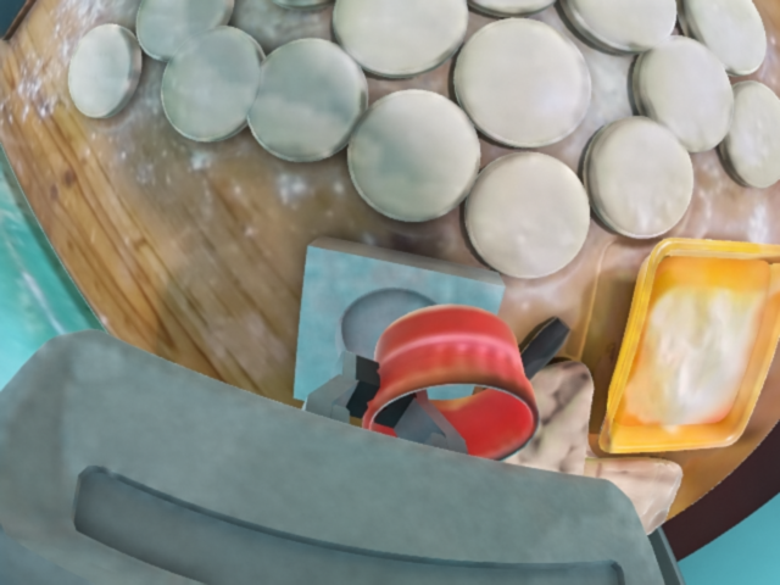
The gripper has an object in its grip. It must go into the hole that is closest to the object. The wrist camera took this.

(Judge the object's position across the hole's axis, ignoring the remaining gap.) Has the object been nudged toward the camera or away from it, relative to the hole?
Toward it

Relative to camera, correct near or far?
Far

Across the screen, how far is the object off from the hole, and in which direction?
27 mm to the right

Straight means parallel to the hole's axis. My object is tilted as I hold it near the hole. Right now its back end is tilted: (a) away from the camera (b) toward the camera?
a

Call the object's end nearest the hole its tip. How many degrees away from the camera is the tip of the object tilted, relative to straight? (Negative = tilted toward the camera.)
-18°

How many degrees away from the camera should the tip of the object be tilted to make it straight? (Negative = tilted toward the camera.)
18°

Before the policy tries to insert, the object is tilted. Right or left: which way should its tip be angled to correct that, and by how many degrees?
Right, 5 degrees

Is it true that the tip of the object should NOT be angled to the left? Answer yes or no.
yes

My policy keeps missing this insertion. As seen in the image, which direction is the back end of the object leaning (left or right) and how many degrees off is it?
Right, 5 degrees
